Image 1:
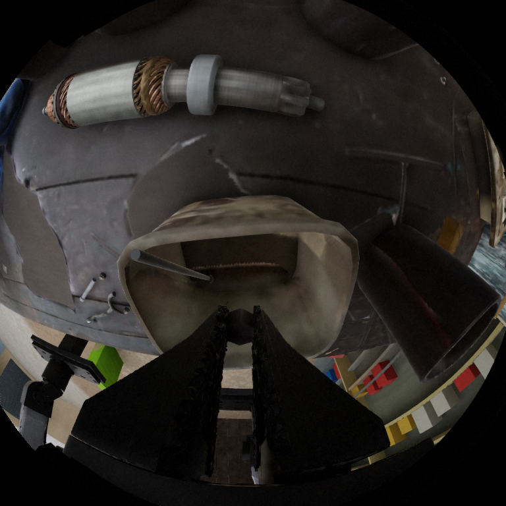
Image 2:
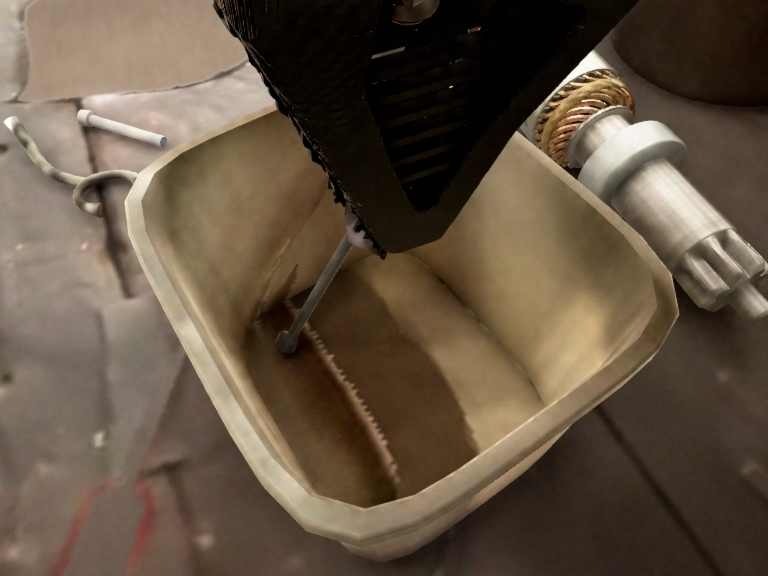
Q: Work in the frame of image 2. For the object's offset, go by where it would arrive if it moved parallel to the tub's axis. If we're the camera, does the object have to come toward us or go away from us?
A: toward us
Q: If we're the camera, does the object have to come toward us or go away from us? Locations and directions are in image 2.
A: toward us
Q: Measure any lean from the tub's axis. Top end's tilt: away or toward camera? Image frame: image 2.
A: away
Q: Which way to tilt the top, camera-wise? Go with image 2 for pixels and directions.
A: Toward the camera.
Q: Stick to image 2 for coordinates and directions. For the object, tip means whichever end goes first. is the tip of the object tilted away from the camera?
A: no
